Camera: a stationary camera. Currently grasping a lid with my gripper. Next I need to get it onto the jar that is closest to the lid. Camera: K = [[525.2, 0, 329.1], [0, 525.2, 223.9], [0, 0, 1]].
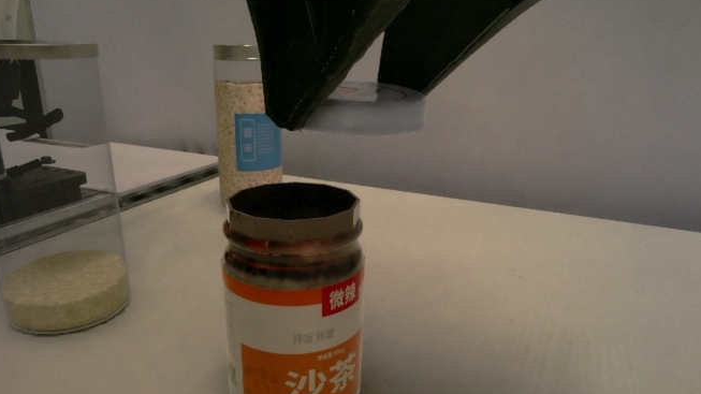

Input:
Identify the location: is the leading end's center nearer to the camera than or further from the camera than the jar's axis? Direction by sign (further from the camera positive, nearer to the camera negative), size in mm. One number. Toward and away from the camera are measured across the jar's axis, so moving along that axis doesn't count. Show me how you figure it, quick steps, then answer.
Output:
Leading end at (347, 118), jar at (293, 198)
Gap along the axis ≈ 32.9 mm
Pushed straight on, it lands at (345, 195)
Its miss has a component of 3.3 px further from the camera
Scale that way ≈ 0.69 px/mm
Offset = 3.3 / 0.69 = 4.8 mm
Answer: 4.8

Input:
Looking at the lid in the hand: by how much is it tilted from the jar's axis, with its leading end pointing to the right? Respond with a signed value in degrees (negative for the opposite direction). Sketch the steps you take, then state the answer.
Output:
Leading end at (347, 118)
10 mm back along its center line: (349, 92)
If it were straight, that would be at (347, 92)
The difference has a component of 1.4 px to the right
At about 2.51 px/mm, that's 1.4 / 2.51 = 0.6 mm
Its rear end leans asin(0.6 / 10) = 3° that way, so its leading end points to the left
Answer: -3

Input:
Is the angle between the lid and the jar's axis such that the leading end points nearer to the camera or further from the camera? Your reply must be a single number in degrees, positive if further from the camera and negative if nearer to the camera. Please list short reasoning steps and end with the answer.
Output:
If it were straight, the lid would be seen about 82° from end-on
It's seen about 79° from end-on
Its rear end leans 82 - 79 = 3° nearer to the camera, so its leading end points further from the camera
Answer: 3
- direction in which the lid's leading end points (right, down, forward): [-0.07, 0.92, 0.38]
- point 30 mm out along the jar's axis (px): (292, 126)
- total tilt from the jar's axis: 4 degrees
